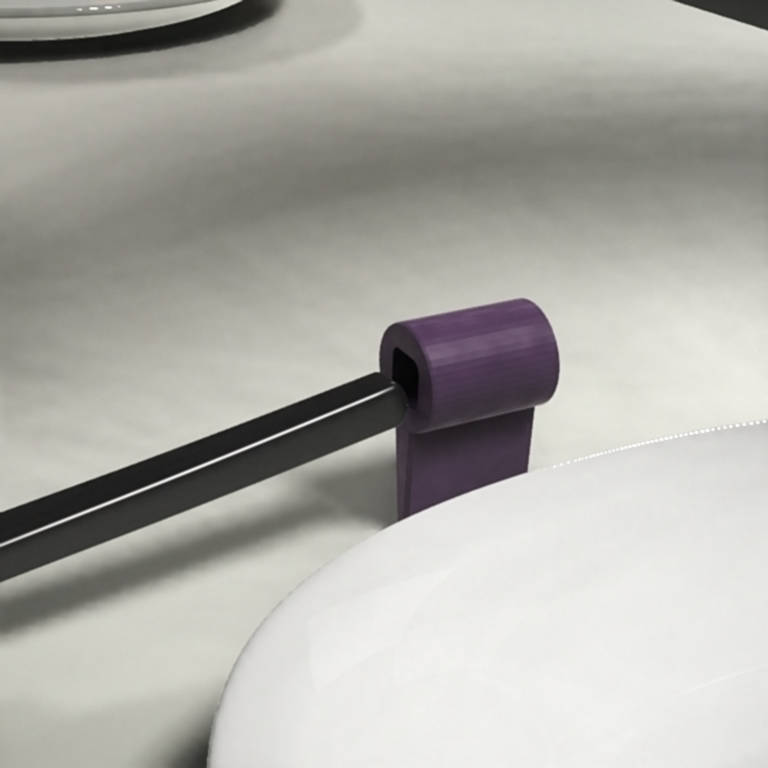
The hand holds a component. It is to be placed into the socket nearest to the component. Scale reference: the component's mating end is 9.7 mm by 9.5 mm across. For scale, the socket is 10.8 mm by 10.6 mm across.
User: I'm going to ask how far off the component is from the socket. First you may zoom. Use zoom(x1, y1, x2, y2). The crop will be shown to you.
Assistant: zoom(200, 290, 440, 530)
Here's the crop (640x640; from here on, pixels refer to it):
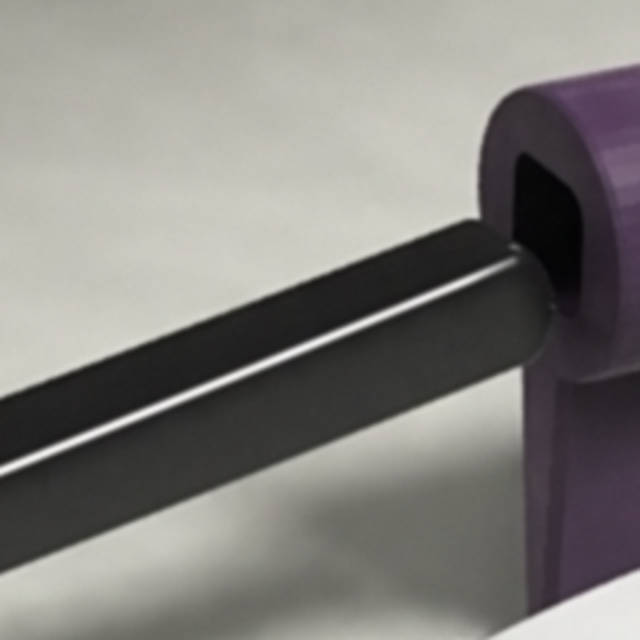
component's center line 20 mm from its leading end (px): [292, 370]
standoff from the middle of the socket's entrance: 2.2 mm
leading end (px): [529, 278]
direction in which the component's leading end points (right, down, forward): [0.85, -0.33, 0.41]
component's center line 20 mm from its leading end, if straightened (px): [283, 332]

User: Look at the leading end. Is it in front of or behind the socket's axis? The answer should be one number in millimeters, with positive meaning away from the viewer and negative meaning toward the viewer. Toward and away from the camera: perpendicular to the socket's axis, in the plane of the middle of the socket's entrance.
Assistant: -0.1

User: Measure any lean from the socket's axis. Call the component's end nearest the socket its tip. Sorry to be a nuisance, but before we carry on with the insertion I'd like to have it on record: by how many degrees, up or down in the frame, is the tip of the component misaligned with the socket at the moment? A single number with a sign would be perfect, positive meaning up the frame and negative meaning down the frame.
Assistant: +8°

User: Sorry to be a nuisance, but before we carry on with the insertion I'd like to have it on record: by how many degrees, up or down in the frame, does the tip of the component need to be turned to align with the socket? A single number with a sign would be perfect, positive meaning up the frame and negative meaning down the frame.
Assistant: -8°
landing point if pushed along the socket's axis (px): [555, 272]
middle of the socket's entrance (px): [546, 235]

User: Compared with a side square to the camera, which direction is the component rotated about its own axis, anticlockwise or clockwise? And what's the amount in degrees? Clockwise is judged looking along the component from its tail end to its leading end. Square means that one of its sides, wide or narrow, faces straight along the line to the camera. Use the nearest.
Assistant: 32° clockwise
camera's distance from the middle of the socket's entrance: 29.4 cm

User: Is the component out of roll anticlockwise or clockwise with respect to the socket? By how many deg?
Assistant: 2° anticlockwise
